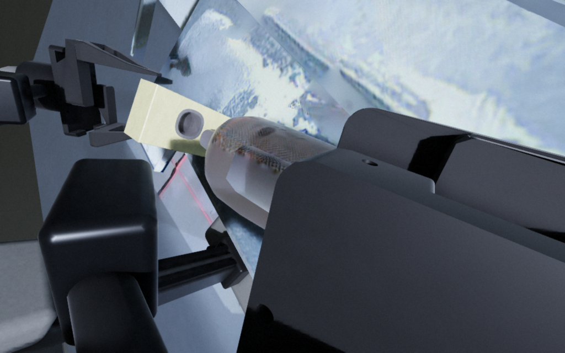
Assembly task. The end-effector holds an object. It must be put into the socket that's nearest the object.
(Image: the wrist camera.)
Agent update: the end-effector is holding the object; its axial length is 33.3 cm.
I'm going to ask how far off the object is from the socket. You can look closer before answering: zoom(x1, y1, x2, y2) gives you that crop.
zoom(160, 90, 270, 200)
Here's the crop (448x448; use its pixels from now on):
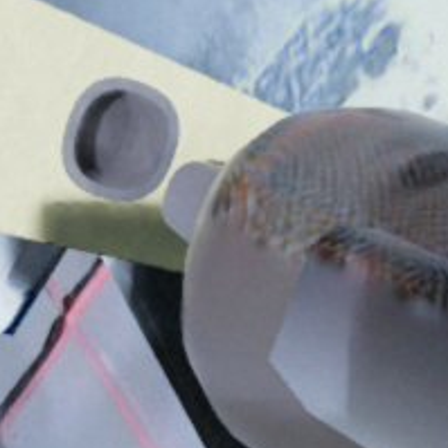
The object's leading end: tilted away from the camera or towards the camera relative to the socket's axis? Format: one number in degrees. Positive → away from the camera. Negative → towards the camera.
-0.9
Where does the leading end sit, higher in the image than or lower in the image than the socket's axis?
lower
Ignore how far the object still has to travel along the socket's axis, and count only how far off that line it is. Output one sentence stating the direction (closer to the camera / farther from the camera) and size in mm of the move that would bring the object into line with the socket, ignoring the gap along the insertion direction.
Move it 10.5 mm closer to the camera.
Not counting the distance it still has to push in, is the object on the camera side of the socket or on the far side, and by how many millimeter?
On the far side, 10.5 mm.
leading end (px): [196, 198]
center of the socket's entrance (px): [123, 141]
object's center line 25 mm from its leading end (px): [272, 237]
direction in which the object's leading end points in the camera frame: [-0.77, -0.39, 0.51]
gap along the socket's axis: 16.0 mm
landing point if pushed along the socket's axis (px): [153, 177]
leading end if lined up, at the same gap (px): [166, 161]
